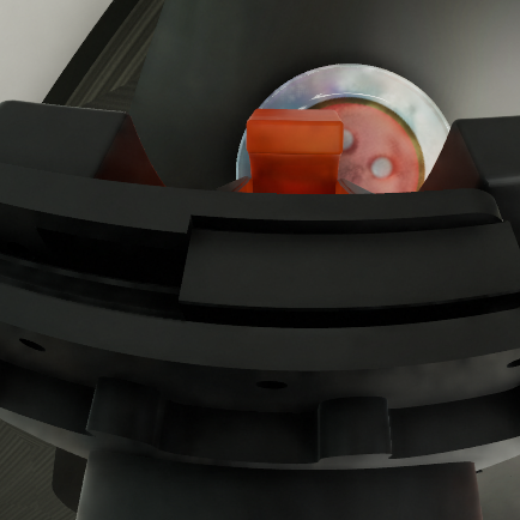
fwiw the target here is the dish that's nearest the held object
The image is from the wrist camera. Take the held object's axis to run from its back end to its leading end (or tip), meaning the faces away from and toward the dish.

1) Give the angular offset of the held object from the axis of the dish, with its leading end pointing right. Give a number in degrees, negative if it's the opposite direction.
-7
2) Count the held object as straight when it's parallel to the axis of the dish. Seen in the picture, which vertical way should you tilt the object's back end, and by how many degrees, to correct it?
Up, 9°
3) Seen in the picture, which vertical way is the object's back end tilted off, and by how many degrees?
Down, 9°
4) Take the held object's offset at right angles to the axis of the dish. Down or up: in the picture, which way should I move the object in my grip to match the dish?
up
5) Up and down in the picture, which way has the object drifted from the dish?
Down
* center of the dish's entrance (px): (347, 175)
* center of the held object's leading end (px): (294, 188)
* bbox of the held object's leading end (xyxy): [254, 107, 336, 260]
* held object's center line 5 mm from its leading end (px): (294, 192)
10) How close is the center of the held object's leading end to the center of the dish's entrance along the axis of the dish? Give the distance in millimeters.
Unclear from nearly end-on: probably 1 to 20 mm. A side view would help.
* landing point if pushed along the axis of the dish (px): (296, 185)
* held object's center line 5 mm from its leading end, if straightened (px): (292, 190)
